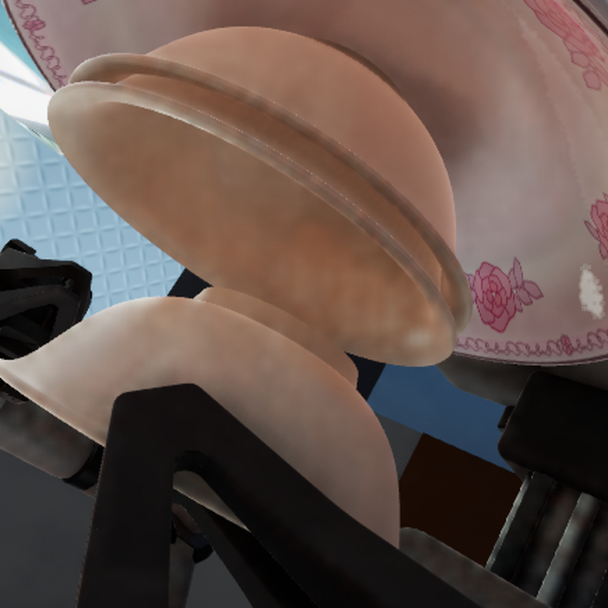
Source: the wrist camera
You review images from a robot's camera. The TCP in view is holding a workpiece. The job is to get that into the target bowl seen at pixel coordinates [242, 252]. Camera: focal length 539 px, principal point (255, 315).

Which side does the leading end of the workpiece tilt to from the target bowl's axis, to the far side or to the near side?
far side

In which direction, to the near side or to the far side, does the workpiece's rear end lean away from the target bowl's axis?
near side

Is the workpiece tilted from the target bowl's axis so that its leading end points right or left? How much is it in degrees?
left, 1°

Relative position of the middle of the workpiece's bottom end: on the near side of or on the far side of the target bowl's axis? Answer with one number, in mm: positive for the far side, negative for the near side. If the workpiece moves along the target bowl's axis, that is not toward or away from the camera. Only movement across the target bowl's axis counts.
9.4

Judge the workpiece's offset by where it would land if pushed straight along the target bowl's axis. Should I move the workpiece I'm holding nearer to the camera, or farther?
I should move it nearer.
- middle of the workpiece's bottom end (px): (278, 336)
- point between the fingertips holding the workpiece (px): (151, 403)
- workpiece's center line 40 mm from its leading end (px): (205, 468)
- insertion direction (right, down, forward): [0.50, -0.85, 0.18]
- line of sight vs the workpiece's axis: 76°
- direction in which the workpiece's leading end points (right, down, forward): [0.48, -0.84, 0.26]
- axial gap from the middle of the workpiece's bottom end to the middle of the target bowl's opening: 12.9 mm
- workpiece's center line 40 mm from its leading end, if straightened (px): (203, 466)
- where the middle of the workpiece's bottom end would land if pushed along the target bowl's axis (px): (300, 296)
